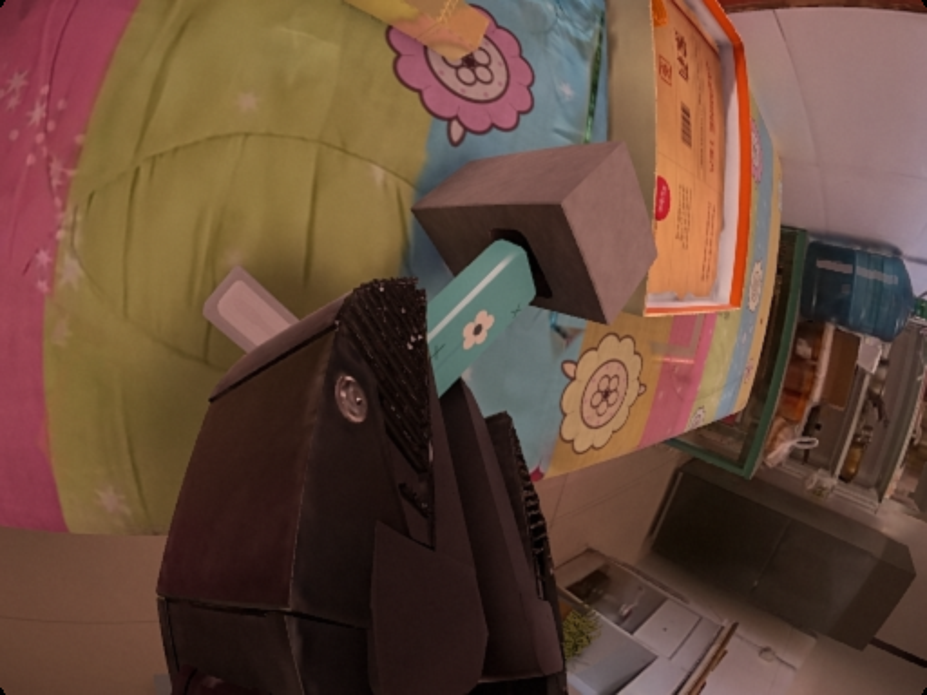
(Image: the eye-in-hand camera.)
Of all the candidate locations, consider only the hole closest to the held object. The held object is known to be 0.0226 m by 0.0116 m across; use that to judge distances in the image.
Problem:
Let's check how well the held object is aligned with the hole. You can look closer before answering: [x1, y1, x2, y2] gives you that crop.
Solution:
[410, 180, 600, 370]
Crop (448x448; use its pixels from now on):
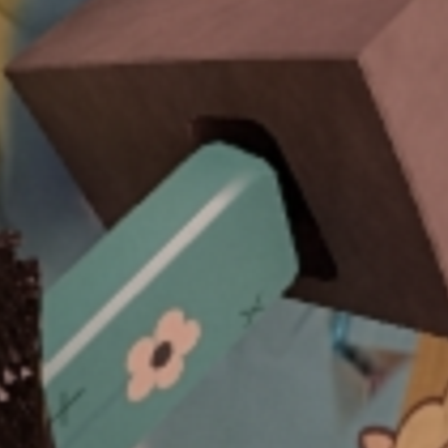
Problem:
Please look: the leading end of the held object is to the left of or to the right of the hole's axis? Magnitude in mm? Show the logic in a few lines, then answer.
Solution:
Leading end at (261, 204), hole at (263, 200)
Gap along the axis ≈ 0.5 mm
Pushed straight in, it lands at (263, 201)
Its miss has a component of 0.9 px to the right
Scale that way ≈ 7.48 px/mm
Offset = 0.9 / 7.48 = 0.1 mm
Answer: 0.1 mm right
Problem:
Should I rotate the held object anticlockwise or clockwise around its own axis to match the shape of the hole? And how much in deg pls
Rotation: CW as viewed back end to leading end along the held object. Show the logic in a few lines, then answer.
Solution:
Across its leading end, its midline runs from (231, 190) to (292, 218)
Matched to the hole, that would run from (235, 199) to (289, 209)
So it's rolled about 16° clockwise
Answer: 16 deg anticlockwise
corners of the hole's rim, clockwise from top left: (178, 115), (265, 119), (346, 285), (261, 267)
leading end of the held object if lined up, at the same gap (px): (261, 203)
